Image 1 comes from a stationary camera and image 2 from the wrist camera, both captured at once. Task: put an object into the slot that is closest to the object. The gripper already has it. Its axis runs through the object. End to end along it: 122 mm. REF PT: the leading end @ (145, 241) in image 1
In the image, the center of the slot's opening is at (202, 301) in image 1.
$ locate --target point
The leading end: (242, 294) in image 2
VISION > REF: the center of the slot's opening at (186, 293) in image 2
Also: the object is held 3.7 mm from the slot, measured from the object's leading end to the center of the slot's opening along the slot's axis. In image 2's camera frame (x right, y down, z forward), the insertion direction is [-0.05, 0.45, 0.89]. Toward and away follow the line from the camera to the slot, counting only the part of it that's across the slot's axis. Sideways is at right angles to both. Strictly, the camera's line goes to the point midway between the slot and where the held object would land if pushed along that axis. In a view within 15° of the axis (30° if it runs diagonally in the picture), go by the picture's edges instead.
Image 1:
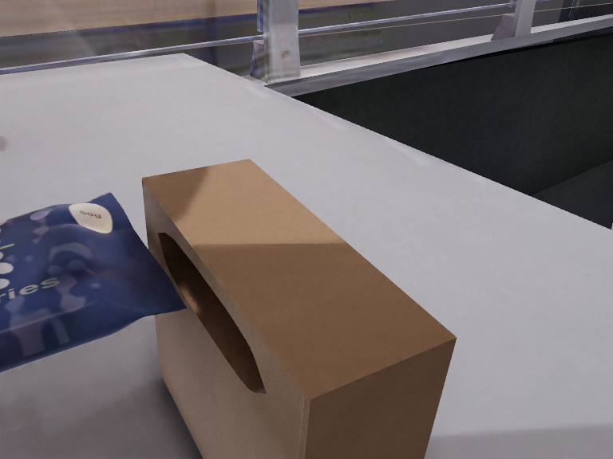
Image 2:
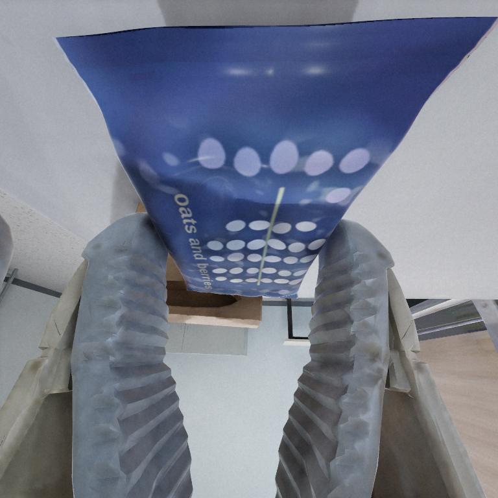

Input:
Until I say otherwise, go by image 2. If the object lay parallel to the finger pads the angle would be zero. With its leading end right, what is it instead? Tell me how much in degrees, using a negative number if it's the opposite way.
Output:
0
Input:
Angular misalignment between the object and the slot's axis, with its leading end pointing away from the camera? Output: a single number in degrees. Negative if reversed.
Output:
-4
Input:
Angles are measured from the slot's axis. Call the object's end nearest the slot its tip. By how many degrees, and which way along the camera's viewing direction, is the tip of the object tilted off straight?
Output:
4° toward the camera
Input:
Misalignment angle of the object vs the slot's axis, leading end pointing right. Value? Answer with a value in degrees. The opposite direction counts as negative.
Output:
-1
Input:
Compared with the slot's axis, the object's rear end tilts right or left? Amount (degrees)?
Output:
right, 1°
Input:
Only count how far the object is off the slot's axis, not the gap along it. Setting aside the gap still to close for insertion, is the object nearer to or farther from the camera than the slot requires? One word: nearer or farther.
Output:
nearer
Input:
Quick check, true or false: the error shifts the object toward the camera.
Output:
True
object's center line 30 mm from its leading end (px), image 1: (34, 273)
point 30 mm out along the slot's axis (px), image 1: (76, 338)
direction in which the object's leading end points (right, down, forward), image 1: [0.85, -0.28, 0.44]
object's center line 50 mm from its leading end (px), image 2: (244, 254)
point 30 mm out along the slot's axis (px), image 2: (174, 277)
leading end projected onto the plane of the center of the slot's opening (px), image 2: (242, 296)
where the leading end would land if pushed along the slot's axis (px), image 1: (157, 238)
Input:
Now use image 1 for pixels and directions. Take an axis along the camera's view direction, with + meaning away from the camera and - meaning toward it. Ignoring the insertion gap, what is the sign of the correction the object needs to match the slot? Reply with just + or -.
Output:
-
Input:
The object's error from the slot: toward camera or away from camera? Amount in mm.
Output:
Away from camera, 28.2 mm.
